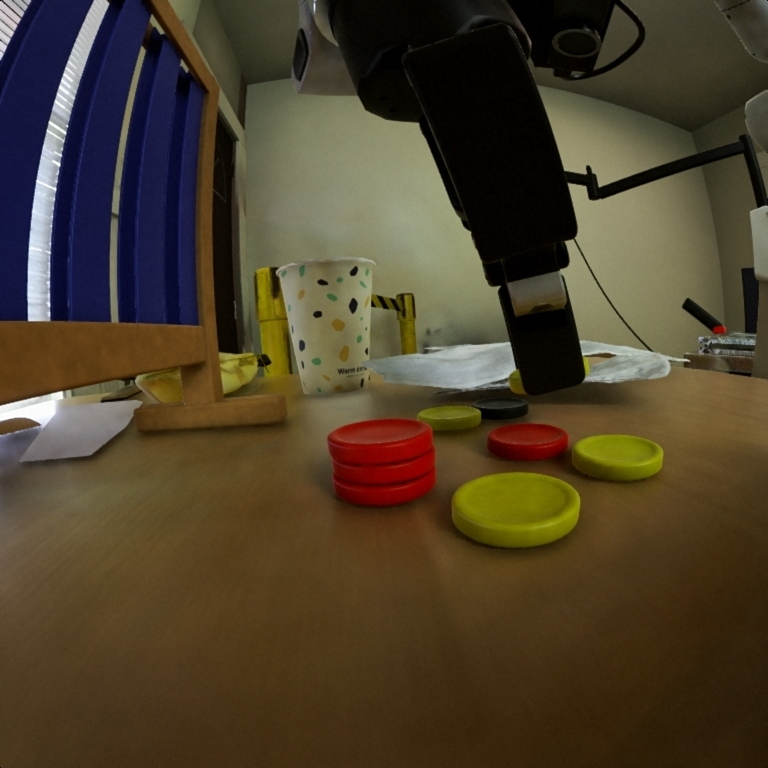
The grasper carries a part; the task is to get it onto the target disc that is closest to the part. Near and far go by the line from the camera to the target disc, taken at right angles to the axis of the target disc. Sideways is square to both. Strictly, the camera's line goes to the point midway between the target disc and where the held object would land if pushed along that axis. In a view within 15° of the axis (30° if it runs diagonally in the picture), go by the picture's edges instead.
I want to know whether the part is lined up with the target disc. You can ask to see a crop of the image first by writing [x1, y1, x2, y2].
[450, 300, 670, 520]
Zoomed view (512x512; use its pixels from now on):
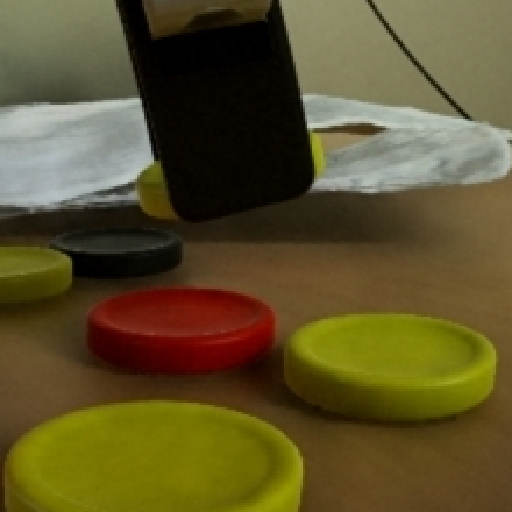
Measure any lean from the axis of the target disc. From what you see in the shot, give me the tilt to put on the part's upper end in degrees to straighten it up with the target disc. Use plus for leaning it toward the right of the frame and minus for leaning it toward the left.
12°
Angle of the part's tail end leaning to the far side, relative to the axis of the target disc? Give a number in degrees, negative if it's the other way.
-6
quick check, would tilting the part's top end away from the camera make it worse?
no
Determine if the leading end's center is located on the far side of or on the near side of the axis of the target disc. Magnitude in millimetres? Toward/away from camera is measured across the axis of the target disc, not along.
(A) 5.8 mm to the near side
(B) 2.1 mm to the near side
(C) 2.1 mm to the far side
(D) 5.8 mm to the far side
D
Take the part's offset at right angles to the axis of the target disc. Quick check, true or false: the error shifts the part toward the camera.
False
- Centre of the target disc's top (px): x=180, y=310
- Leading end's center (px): x=233, y=187
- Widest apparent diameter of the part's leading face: 189 px
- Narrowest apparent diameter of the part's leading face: 47 px
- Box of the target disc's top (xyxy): [85, 285, 275, 339]
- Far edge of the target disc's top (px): x=183, y=285
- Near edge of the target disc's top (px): x=176, y=340
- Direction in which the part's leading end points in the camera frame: [0.30, 0.94, 0.13]
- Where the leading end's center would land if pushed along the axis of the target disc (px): x=233, y=300
